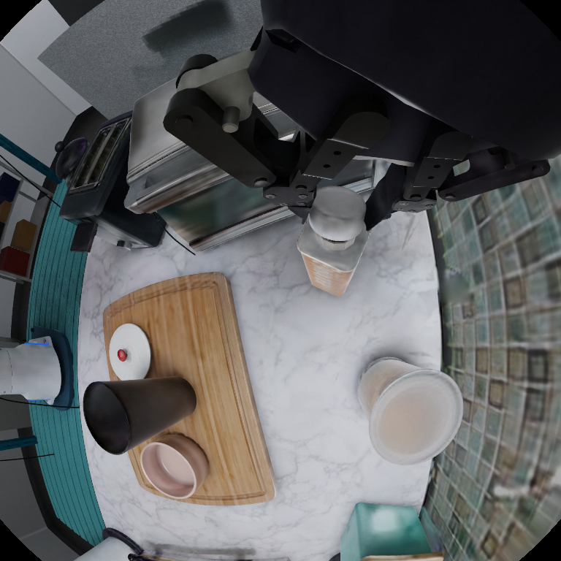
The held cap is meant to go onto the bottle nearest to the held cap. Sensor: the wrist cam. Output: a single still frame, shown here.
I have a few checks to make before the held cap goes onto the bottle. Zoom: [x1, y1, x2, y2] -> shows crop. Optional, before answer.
[270, 180, 390, 300]
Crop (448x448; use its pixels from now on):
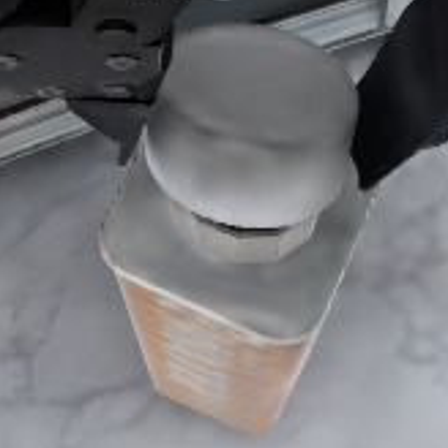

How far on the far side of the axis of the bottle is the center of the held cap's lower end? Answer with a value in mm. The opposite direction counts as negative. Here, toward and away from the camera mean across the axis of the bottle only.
-6.5

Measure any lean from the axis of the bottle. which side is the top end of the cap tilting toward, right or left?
right

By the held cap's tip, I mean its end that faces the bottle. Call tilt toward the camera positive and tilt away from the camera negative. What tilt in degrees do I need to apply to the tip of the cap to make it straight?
-23°
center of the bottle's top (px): [250, 164]
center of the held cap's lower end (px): [244, 157]
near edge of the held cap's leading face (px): [244, 230]
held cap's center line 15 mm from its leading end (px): [254, 102]
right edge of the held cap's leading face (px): [344, 172]
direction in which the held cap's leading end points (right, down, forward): [0.03, 0.56, 0.83]
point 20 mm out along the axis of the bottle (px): [252, 124]
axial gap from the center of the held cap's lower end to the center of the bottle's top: 17.1 mm
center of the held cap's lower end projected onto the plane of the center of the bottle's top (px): [243, 190]
